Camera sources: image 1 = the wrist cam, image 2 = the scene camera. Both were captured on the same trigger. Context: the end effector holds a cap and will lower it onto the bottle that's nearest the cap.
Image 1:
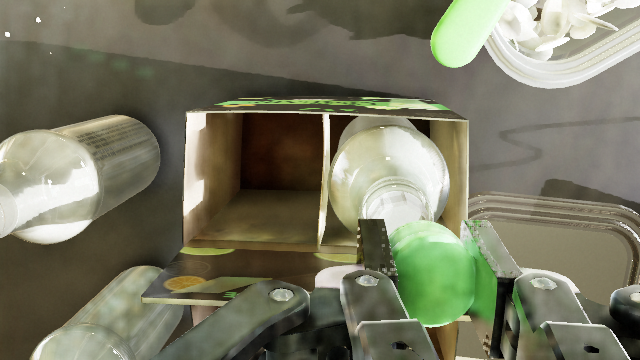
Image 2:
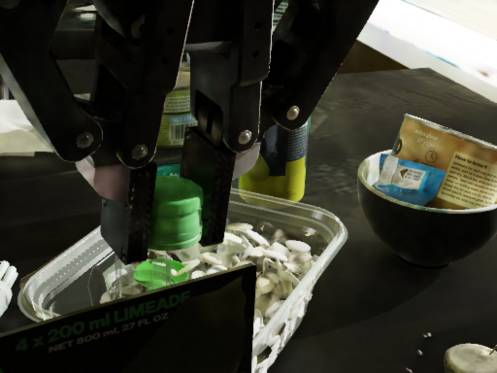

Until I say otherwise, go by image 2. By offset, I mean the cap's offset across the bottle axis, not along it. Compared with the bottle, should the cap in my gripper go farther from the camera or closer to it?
It should go farther from the camera.
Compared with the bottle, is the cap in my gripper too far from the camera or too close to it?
It's too close to the camera.
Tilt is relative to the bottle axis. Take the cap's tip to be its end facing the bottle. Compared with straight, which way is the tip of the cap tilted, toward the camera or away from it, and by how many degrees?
Toward the camera, 3°
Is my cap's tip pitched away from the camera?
No.
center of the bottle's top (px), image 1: (399, 232)
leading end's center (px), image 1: (420, 262)
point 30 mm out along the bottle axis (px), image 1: (408, 267)
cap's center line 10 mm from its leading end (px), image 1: (426, 273)
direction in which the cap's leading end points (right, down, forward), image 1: [0.01, -0.17, 0.99]
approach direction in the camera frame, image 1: [0.06, -0.21, 0.98]
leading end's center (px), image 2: (164, 235)
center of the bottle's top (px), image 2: (143, 255)
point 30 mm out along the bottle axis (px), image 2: (141, 177)
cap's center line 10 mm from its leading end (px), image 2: (165, 208)
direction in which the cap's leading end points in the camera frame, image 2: [-0.06, 0.93, 0.36]
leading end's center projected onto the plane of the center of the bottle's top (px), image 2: (164, 259)
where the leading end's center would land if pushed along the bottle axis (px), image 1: (417, 251)
